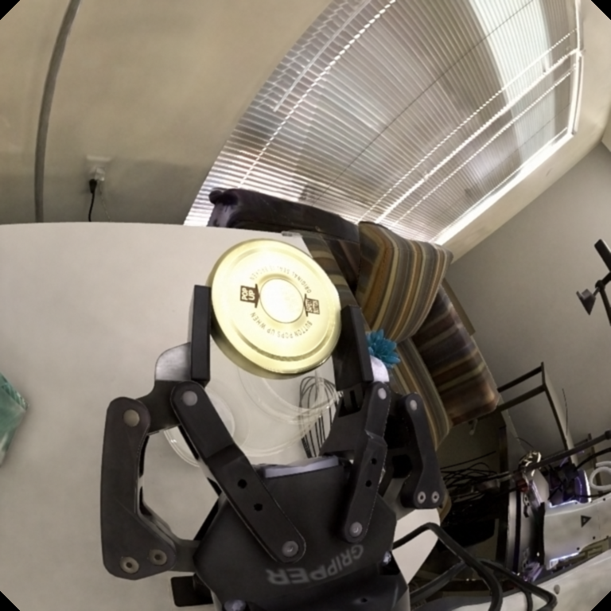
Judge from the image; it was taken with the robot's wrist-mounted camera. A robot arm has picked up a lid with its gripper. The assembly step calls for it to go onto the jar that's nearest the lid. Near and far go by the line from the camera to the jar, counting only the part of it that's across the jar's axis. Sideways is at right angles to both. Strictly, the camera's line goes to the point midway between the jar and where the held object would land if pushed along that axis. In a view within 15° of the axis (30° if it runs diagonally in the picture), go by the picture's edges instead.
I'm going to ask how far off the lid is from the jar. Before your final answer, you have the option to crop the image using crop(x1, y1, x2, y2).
crop(110, 210, 450, 550)
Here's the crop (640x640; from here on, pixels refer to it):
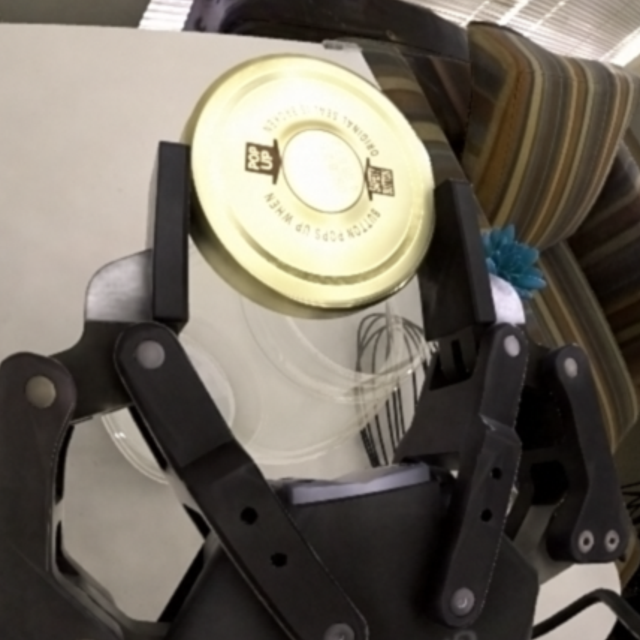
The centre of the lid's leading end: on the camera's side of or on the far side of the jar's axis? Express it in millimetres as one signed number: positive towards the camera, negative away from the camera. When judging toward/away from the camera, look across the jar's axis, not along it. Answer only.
7
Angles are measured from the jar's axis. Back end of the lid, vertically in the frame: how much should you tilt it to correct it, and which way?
3°, up
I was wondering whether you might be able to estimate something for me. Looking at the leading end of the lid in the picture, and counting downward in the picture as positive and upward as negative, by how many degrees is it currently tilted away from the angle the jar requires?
-3°
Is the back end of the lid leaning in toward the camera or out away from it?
toward
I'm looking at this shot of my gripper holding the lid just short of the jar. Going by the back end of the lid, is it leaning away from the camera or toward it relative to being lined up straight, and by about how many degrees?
Toward the camera, 12°
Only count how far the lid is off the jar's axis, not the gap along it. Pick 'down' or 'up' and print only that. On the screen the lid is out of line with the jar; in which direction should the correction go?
down
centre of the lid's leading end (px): (307, 185)
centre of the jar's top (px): (361, 280)
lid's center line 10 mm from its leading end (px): (325, 169)
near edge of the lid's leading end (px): (202, 257)
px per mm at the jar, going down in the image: 3.7
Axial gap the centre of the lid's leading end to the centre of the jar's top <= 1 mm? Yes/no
no
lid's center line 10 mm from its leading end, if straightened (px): (329, 163)
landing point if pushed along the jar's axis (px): (281, 211)
